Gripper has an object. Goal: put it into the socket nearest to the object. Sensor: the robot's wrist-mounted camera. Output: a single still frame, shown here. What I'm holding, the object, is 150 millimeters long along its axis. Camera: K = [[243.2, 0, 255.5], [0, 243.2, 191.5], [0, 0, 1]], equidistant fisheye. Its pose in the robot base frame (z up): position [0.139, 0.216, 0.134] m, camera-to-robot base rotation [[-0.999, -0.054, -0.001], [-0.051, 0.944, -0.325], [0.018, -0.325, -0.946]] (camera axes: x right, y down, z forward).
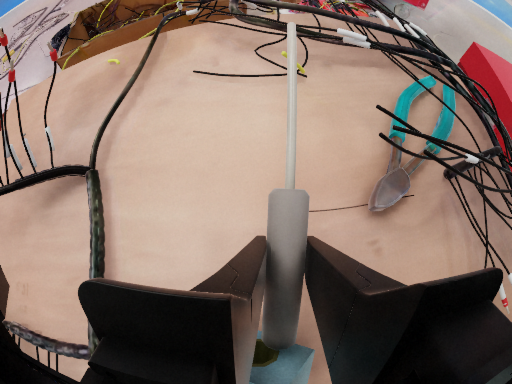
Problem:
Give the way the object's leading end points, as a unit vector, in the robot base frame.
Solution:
[-0.02, 0.93, -0.37]
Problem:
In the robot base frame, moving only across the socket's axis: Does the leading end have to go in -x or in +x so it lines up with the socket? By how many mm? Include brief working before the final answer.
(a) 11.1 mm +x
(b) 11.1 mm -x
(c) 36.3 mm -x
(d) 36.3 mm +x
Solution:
Move right ≈ -10.3 mm, along [-1.00, 0.04, 0.09]
Move away from the camera ≈ -8.2 mm, along [-0.10, -0.36, -0.93]
x: -10.3 × -1.0 + -8.2 × -0.1 = 11.1 mm
So: a
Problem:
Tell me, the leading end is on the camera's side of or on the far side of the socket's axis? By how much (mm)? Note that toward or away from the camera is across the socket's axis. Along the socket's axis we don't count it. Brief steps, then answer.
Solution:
Leading end at (278, 342), socket at (255, 351)
Gap along the axis ≈ 0.4 mm
Pushed straight in, it lands at (278, 343)
Its miss has a component of 10.3 px away from the camera
Scale that way ≈ 1.26 px/mm
Offset = 10.3 / 1.26 = 8.2 mm
So: far side, 8.2 mm
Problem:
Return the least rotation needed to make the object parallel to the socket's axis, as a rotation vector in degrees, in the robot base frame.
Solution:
[1, 0, -1]
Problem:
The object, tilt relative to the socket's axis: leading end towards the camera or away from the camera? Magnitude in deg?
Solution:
away, 1 deg
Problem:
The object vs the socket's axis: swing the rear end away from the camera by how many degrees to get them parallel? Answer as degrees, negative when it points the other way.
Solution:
1
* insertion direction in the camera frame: [-0.05, 1.00, 0.04]
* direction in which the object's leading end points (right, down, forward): [-0.04, 1.00, 0.05]
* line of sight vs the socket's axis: 50 deg
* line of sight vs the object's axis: 52 deg
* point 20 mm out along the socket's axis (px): (257, 316)
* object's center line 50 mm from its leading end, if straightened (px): (288, 245)
